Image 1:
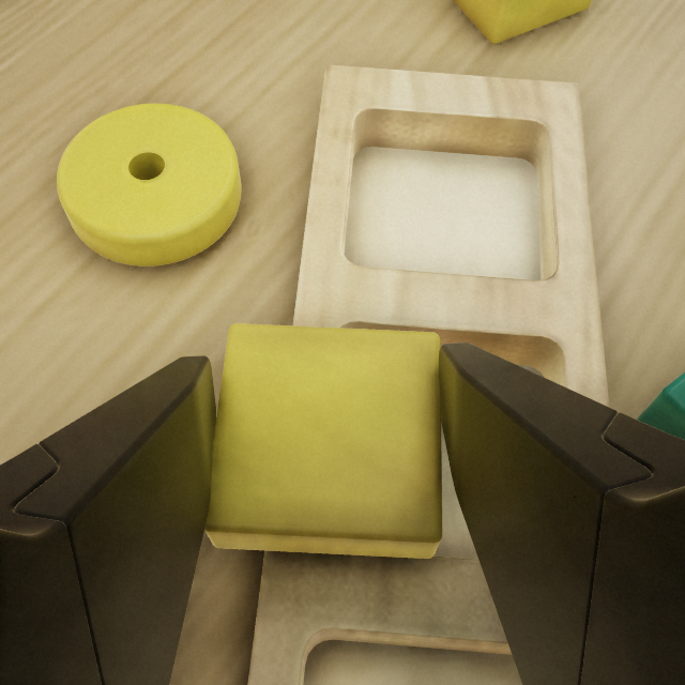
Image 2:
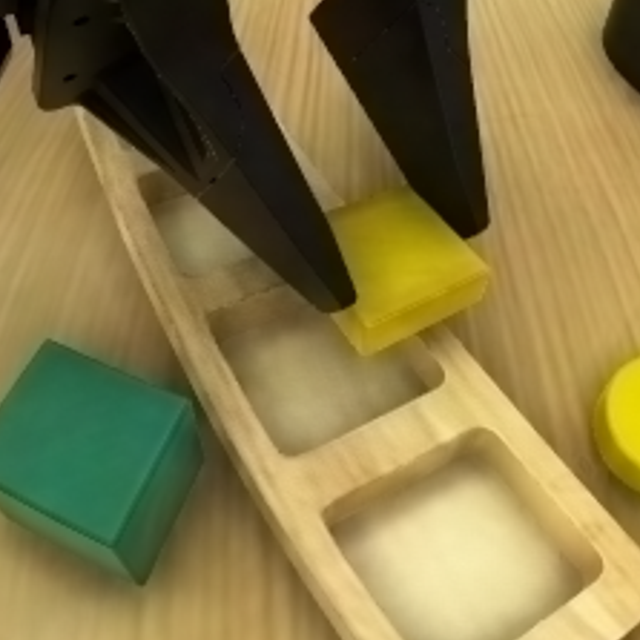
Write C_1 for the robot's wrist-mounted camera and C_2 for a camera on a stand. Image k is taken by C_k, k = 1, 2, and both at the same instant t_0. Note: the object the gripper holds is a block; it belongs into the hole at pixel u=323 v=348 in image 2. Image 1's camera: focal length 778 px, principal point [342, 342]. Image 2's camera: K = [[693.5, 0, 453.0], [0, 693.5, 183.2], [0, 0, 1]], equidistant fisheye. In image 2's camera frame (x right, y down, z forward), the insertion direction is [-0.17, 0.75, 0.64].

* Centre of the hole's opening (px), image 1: [447, 434]
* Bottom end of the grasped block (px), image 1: [329, 450]
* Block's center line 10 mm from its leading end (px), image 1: [328, 425]
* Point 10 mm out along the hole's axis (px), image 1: [456, 409]
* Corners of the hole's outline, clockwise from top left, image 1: [334, 319], [564, 337], [578, 568], [312, 545]
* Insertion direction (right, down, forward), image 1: [-0.02, 0.48, 0.88]
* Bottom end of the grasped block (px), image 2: [383, 280]
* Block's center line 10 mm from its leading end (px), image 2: [389, 249]
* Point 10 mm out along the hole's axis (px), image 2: [325, 320]
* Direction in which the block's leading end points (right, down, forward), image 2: [-0.18, 0.76, 0.63]
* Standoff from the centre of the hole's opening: 6 mm
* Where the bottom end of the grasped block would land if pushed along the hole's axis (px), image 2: [381, 296]
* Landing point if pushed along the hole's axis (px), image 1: [329, 463]
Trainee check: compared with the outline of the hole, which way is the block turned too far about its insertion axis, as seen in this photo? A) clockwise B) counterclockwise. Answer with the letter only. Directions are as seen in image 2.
B
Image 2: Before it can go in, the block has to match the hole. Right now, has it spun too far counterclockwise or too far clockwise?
counterclockwise
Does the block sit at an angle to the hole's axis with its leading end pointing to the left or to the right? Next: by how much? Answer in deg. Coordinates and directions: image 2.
Left, 1 degree
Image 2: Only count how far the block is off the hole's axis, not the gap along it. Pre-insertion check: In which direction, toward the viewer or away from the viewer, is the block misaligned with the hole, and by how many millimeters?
Away from the viewer, 16 mm
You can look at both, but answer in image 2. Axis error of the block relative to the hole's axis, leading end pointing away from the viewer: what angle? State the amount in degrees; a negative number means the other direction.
0
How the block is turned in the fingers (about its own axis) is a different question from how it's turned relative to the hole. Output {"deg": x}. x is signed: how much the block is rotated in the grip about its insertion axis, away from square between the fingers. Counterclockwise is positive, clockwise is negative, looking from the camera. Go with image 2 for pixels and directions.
{"deg": -6}
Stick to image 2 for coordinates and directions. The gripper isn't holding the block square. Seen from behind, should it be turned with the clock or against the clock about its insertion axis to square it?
It should be turned against the clock.
